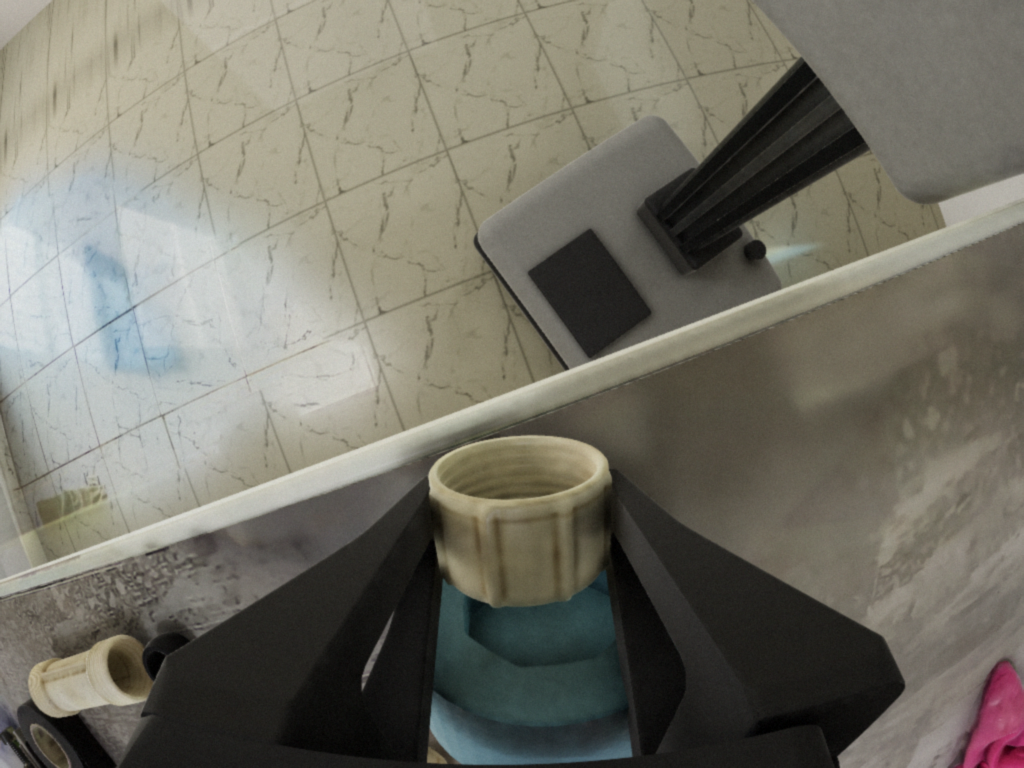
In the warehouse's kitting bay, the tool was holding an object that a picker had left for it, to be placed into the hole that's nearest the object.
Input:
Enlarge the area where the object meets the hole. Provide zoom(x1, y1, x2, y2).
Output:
zoom(340, 408, 700, 768)
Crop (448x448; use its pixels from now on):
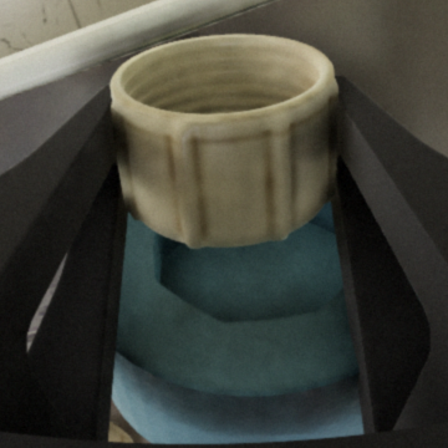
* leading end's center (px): [230, 194]
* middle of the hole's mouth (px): [257, 240]
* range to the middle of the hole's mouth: 13.1 cm
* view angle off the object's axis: 57.3°
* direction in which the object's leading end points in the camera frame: [0.07, 0.97, 0.22]
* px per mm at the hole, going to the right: 5.1
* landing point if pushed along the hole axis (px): [234, 244]

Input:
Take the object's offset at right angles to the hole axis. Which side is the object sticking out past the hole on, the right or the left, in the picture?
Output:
left

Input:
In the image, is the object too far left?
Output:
Yes

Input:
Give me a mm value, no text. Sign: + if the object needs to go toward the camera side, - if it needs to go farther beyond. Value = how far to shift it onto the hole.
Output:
-1

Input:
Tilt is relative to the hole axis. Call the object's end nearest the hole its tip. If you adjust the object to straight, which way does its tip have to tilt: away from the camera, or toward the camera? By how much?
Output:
Away from the camera, 6.9 degrees

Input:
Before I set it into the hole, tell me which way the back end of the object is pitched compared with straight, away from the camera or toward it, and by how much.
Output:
Away from the camera by 6.9°
